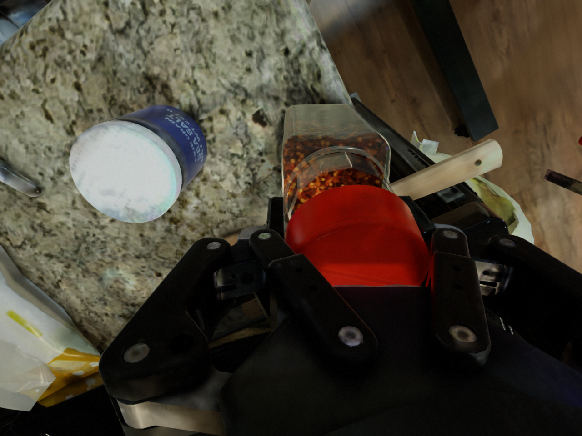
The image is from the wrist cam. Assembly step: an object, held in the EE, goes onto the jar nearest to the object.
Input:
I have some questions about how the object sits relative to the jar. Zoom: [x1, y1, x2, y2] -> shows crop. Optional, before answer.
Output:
[230, 140, 460, 370]
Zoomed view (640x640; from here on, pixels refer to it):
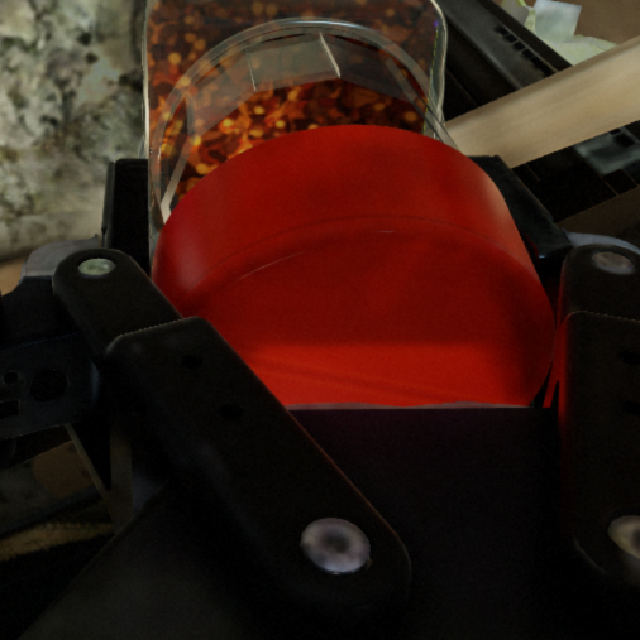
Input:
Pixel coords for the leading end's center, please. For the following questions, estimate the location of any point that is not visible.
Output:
(329, 271)
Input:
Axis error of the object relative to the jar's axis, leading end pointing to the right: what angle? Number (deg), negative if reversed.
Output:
4
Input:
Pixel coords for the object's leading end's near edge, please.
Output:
(284, 132)
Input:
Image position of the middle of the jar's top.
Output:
(314, 215)
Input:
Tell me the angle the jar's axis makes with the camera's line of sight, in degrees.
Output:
30
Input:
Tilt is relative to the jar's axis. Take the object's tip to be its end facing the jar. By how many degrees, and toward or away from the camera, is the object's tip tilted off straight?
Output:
11 degrees, toward the camera.
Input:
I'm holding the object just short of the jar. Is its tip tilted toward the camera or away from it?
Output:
Toward the camera.
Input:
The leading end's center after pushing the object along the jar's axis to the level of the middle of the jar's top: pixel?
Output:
(321, 243)
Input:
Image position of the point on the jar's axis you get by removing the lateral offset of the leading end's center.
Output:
(322, 242)
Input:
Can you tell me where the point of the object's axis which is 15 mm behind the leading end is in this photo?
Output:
(344, 342)
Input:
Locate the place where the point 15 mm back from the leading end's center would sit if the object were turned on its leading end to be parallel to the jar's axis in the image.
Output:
(346, 326)
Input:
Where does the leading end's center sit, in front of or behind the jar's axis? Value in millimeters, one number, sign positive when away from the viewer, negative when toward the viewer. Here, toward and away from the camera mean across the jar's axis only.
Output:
6
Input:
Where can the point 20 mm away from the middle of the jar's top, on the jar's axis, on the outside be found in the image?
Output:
(334, 281)
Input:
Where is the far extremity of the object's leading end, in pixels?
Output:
(364, 379)
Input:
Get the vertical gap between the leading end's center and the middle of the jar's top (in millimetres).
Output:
9
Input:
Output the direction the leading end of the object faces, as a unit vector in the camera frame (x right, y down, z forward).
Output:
[-0.01, -0.65, 0.76]
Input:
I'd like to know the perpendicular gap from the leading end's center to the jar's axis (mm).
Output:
6
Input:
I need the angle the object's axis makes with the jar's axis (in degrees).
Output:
12
